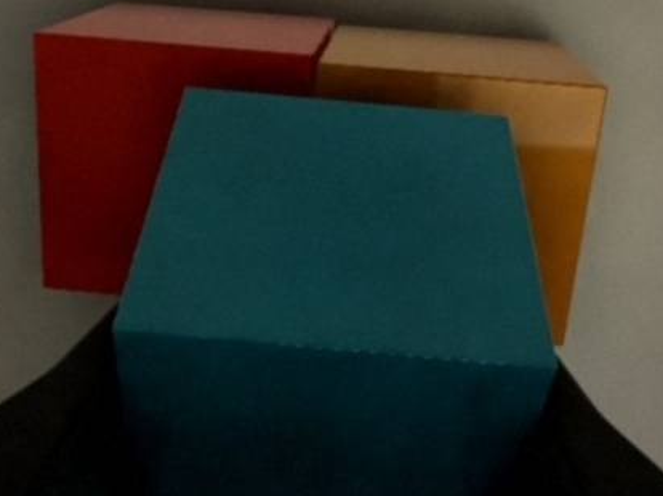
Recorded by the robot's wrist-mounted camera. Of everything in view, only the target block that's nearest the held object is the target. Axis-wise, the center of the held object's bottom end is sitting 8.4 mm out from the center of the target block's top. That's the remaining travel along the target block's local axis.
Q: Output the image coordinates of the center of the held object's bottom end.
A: (333, 222)
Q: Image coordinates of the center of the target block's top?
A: (445, 210)
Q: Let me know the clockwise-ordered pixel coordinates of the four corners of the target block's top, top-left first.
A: (315, 60), (611, 85), (564, 349), (298, 321)
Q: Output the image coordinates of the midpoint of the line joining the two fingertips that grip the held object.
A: (337, 318)
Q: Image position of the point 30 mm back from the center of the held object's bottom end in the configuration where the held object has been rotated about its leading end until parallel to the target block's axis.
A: (311, 319)
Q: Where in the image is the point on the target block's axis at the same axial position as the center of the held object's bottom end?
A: (447, 231)
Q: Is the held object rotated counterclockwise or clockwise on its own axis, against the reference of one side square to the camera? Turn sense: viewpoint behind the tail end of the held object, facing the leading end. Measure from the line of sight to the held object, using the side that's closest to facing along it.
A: clockwise
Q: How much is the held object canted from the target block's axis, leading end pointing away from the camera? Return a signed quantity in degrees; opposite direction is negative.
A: -21
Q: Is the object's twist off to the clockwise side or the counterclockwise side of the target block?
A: clockwise
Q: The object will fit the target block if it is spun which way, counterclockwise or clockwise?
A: counterclockwise
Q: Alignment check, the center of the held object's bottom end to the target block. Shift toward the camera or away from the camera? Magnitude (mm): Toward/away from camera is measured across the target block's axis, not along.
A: away, 0.3 mm
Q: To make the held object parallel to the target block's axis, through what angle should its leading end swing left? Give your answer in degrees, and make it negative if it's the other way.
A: -3
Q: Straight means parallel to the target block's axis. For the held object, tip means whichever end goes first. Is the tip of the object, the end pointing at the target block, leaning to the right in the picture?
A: No
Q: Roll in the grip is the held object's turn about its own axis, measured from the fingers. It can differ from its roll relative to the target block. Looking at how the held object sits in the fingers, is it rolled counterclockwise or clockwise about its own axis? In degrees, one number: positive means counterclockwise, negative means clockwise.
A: -2
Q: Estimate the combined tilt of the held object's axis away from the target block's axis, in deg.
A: 21°
